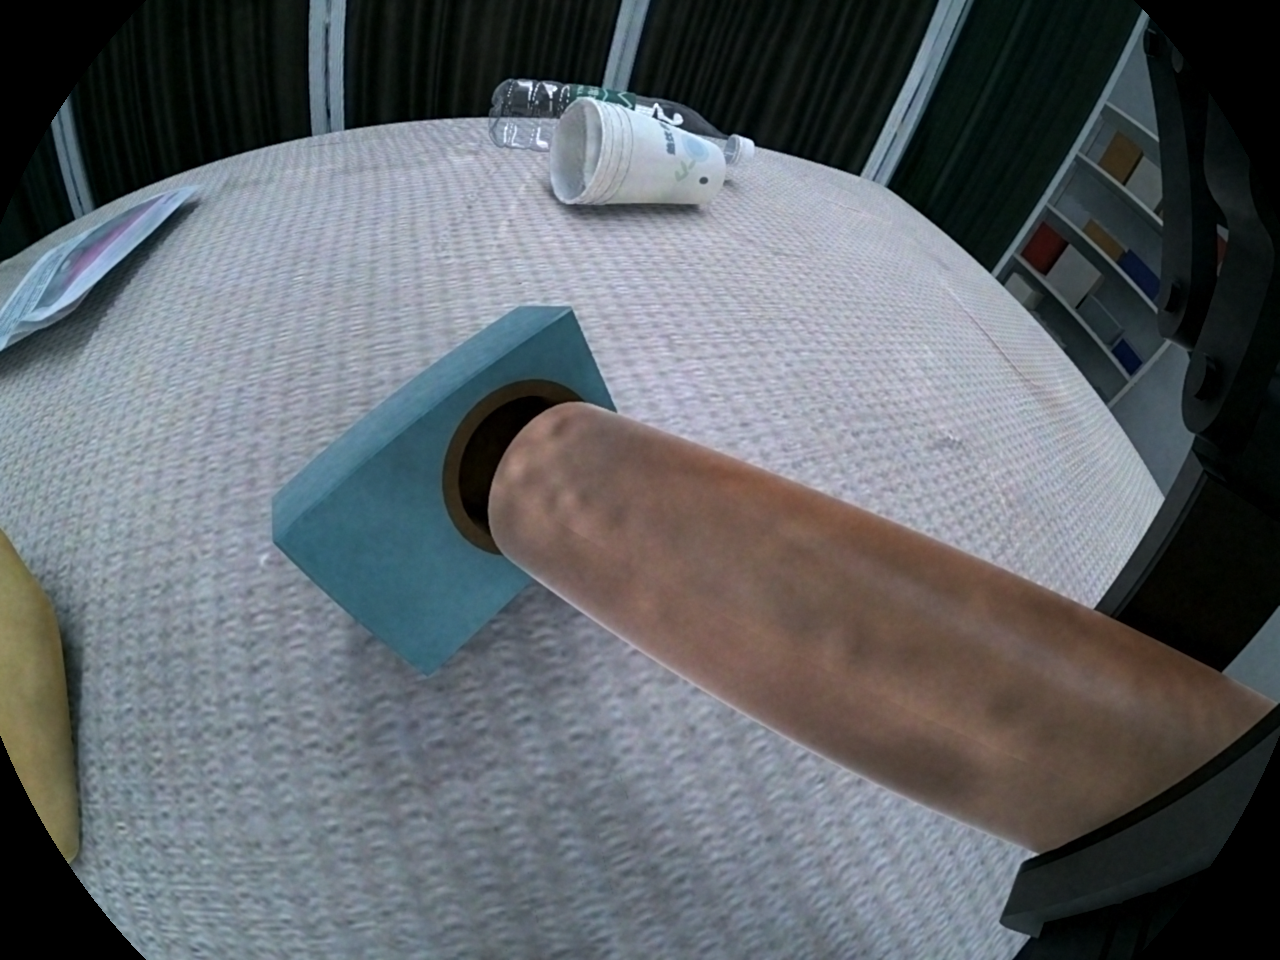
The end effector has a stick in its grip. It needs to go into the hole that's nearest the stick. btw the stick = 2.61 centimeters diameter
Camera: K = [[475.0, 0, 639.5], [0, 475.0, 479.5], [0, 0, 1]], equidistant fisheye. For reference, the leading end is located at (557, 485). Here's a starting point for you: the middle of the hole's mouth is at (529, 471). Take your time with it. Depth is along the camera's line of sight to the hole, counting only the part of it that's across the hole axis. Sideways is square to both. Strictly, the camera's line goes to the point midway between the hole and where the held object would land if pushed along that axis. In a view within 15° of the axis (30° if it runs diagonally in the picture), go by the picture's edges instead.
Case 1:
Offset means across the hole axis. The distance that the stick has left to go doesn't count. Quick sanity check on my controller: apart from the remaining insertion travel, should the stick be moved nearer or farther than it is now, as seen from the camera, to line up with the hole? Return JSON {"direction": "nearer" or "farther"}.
{"direction": "farther"}
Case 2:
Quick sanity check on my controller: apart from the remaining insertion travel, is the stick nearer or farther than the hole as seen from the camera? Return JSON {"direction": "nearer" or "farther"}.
{"direction": "nearer"}
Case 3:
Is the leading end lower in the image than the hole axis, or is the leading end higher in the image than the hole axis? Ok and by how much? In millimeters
0.3 mm higher
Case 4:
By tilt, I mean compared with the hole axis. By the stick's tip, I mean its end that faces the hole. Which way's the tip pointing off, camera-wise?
Toward the camera.
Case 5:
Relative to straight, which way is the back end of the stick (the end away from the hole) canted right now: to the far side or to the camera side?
Far side
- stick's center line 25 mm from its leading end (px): (698, 559)
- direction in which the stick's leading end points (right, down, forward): [-0.78, -0.35, 0.52]
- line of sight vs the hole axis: 34°
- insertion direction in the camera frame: [-0.66, -0.30, 0.69]
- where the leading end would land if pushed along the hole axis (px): (515, 461)
